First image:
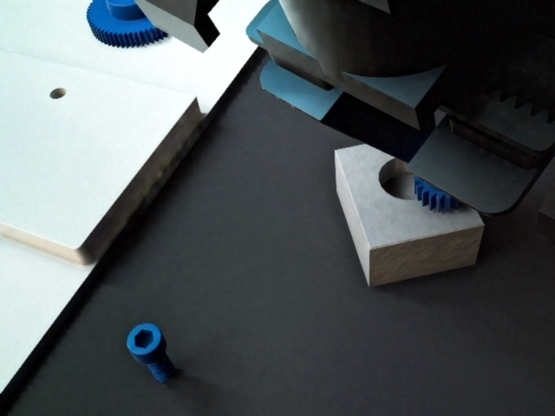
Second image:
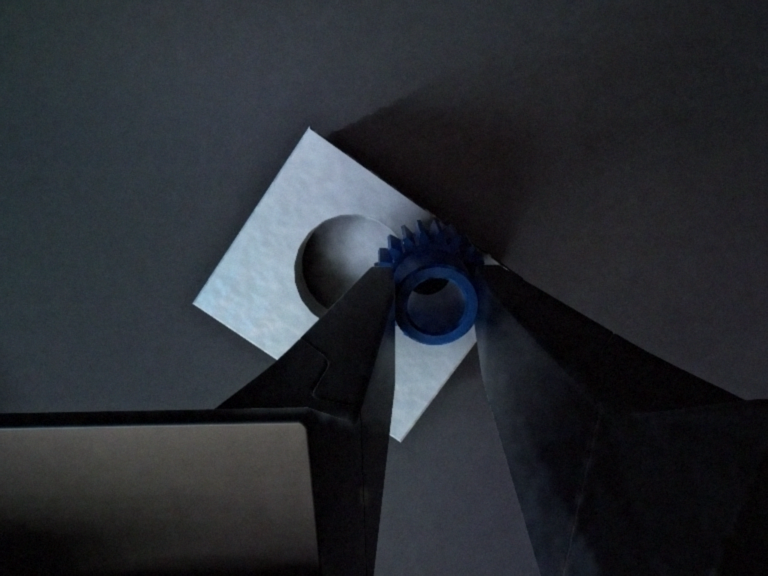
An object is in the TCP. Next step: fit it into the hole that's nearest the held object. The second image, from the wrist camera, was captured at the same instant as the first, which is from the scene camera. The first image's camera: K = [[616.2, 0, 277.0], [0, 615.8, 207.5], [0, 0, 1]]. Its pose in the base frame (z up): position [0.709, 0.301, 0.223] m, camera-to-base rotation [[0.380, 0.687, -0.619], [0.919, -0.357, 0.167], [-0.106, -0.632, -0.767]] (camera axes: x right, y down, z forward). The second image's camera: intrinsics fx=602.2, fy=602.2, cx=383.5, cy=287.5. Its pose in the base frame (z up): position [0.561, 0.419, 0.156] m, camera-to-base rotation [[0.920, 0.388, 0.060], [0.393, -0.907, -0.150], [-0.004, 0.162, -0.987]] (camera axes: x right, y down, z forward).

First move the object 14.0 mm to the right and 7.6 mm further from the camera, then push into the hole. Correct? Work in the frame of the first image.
Not yet. That move goes the wrong way. Tilt the object's back end 4 deg to the right and 9 deg further from the camera, pivoting on its leading end. Move the object 14.0 mm to the left and 7.6 mm further from the camera. Then push it straight in.
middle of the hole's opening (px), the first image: [408, 177]
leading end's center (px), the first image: [442, 188]
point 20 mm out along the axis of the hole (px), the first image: [411, 143]
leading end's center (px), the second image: [426, 271]
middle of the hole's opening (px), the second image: [351, 272]
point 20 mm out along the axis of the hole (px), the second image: [345, 287]
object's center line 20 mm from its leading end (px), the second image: [435, 306]
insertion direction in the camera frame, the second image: [0.00, -0.16, 0.99]
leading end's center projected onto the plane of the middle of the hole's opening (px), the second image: [425, 269]
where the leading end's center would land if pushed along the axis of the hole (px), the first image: [441, 194]
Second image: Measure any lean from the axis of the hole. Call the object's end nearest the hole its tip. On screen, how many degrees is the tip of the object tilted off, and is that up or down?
10°, up
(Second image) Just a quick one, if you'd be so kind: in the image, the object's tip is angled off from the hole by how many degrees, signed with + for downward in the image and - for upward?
-10°
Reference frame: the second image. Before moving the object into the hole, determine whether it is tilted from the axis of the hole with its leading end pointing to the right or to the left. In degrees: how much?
left, 1 deg
